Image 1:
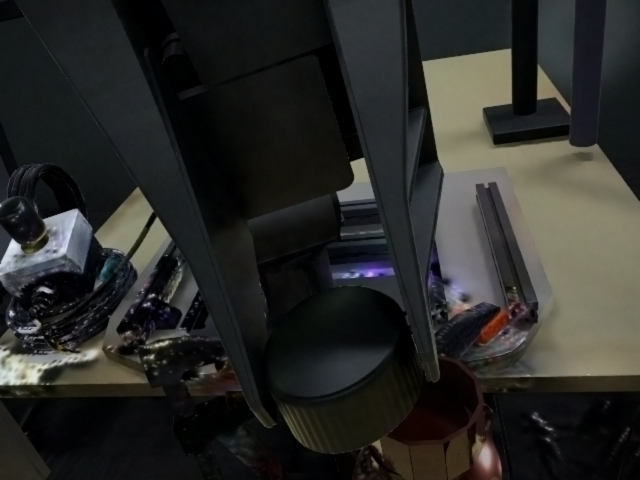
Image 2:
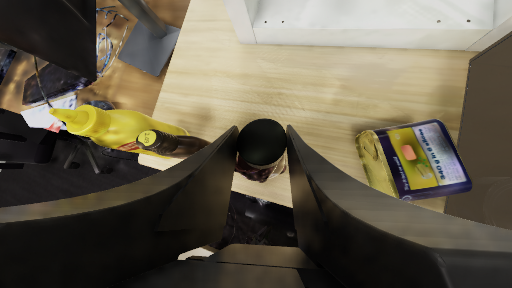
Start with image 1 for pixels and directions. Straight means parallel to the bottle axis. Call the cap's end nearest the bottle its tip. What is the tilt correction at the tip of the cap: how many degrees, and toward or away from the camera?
3° toward the camera
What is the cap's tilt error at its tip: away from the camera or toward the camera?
The tip is off by 3° away from the camera.
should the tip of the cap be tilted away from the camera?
no
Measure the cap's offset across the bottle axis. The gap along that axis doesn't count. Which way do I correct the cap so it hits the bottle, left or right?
right
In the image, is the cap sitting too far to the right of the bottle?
No
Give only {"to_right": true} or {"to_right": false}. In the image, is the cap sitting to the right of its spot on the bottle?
{"to_right": false}
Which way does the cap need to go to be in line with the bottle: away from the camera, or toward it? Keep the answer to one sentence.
It needs to go away from the camera.
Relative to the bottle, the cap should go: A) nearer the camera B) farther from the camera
B
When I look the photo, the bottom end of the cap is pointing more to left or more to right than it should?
right
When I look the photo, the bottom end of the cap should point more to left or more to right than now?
left
